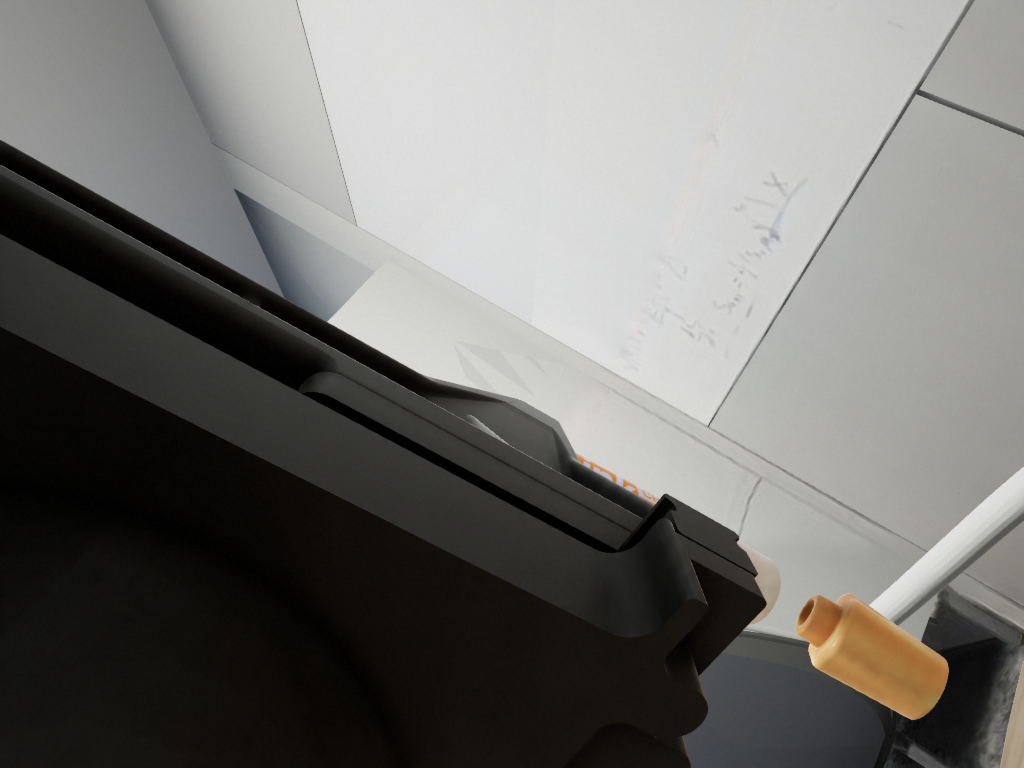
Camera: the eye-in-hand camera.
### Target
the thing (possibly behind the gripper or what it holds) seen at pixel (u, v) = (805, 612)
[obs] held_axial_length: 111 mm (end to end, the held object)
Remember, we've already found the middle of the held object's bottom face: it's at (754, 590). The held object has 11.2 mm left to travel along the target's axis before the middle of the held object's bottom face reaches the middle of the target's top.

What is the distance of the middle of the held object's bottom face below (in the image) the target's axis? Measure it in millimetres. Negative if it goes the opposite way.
2.1
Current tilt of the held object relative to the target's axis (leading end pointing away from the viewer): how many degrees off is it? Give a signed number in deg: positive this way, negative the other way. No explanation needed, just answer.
29
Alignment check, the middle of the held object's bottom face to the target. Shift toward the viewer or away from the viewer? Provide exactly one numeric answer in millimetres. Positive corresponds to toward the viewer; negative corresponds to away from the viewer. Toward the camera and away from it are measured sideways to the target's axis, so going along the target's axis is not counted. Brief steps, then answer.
Leading end at (754, 590), target at (805, 612)
Gap along the axis ≈ 11.2 mm
Pushed straight on, it lands at (796, 617)
Its miss has a component of 5.5 px away from the viewer
Scale that way ≈ 1.1 px/mm
Offset = 5.5 / 1.1 = 5.0 mm
So: 5.0
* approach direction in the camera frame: [0.83, 0.50, -0.26]
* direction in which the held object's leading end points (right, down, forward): [0.85, 0.47, 0.23]
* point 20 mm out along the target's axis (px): (729, 564)
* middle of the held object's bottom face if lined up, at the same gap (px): (762, 585)
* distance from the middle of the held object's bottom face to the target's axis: 5.4 mm
